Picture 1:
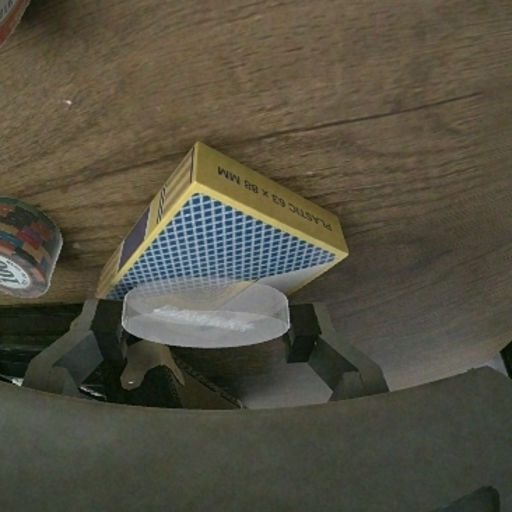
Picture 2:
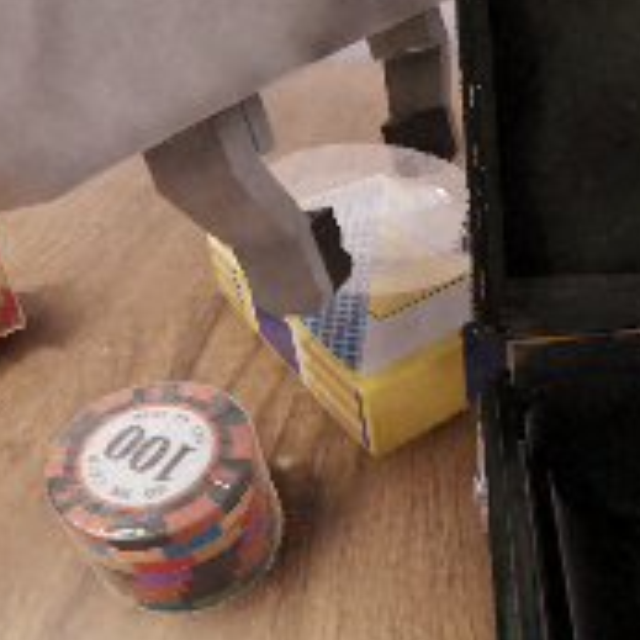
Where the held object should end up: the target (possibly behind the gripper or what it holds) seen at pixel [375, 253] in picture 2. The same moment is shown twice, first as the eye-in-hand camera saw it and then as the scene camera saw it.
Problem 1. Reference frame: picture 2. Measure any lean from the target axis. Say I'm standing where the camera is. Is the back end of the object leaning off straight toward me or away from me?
Toward
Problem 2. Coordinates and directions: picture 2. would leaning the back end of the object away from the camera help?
yes
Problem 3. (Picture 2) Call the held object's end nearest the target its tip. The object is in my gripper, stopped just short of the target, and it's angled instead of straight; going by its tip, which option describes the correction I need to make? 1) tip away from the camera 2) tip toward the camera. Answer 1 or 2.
2
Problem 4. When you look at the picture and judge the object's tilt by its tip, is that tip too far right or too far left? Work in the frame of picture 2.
The tip is too far left.
